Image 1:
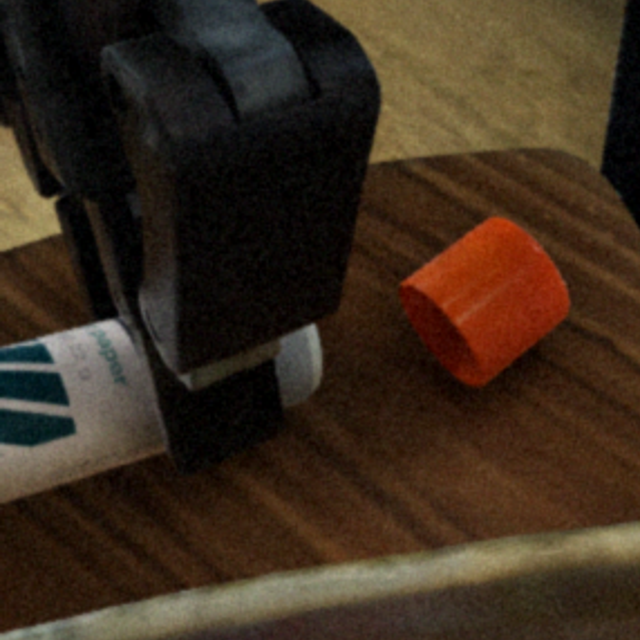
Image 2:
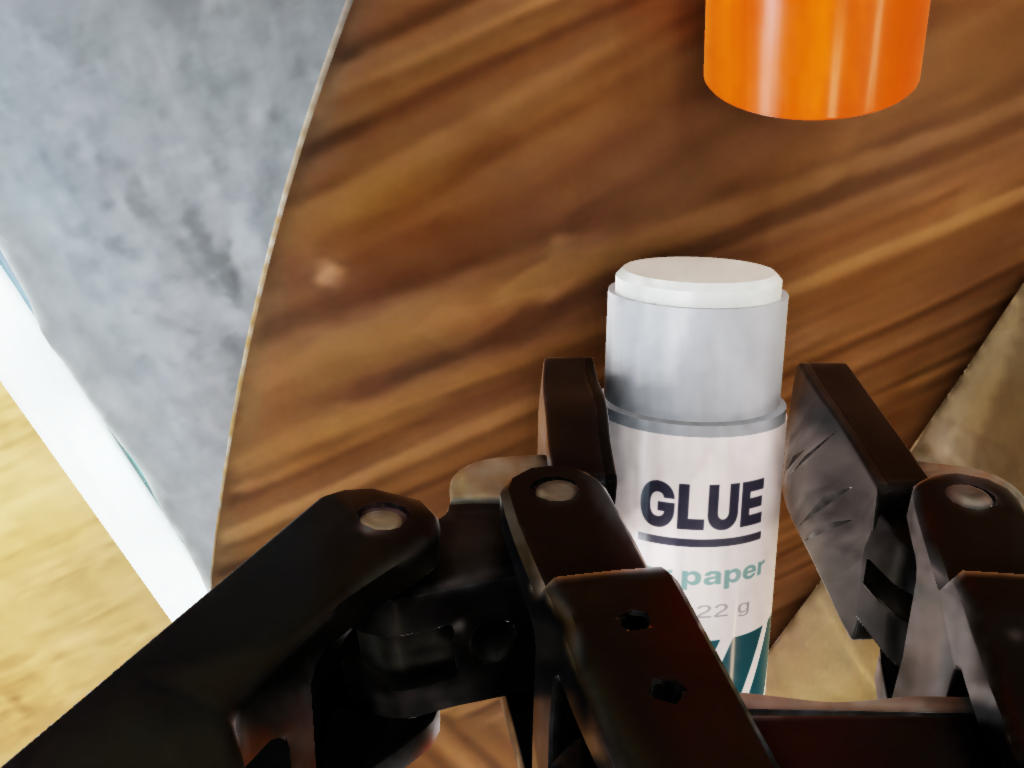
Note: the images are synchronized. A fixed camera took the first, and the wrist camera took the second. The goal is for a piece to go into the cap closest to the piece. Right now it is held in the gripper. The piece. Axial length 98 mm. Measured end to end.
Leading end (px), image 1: (299, 339)
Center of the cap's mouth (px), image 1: (440, 336)
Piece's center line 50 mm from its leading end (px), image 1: (49, 411)
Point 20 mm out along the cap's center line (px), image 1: (365, 395)
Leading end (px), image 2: (698, 267)
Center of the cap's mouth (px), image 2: (810, 74)
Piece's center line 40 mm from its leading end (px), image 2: (683, 541)
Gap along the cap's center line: 22.7 mm
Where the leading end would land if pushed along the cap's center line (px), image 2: (701, 112)
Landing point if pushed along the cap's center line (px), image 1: (386, 274)
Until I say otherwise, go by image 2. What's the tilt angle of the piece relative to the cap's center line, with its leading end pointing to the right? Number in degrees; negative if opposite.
+1
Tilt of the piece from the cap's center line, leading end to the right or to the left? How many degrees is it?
Right, 1°
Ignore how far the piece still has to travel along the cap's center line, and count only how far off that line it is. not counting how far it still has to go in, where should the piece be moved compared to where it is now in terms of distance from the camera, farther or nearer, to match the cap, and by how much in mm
farther, 11.5 mm
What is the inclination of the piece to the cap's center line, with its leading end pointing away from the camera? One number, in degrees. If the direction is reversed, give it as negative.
+23
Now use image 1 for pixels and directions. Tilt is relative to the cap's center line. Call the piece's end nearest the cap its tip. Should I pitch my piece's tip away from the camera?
No.
